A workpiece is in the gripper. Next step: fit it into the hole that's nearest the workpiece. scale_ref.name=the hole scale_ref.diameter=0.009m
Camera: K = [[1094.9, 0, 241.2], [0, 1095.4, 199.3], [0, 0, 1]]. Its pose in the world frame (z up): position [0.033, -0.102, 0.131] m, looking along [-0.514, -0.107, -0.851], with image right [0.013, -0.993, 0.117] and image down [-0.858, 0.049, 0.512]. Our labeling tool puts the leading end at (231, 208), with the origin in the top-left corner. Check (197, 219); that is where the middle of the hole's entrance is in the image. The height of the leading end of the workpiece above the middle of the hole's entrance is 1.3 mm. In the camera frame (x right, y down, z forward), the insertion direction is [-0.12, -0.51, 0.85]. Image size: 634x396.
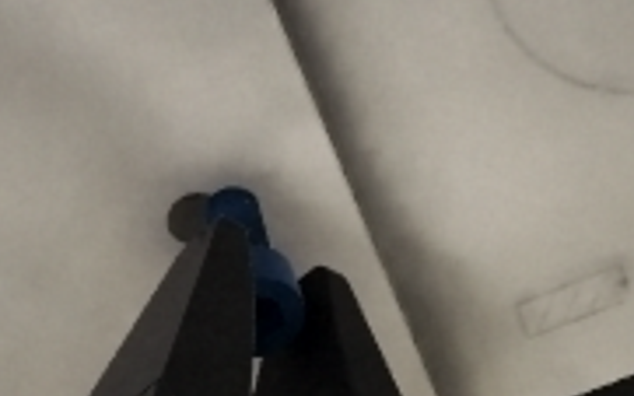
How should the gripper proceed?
Shift the workpiece 5 mm left and 2 mm farther from the camera. Then slide it straight in.
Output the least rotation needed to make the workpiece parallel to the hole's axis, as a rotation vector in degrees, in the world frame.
[0, -1, 0]
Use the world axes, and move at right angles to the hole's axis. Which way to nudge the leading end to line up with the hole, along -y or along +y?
+y
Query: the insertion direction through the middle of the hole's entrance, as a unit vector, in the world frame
[0.00, 0.00, -1.00]
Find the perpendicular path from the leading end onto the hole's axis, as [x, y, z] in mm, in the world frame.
[-2.5, 5.0, 0.0]
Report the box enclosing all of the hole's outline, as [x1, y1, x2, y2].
[167, 194, 227, 245]
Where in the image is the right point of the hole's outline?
(227, 214)
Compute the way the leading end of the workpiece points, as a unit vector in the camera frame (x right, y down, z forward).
[-0.12, -0.49, 0.86]
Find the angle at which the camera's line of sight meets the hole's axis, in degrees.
32°
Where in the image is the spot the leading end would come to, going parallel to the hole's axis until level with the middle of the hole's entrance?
(230, 204)
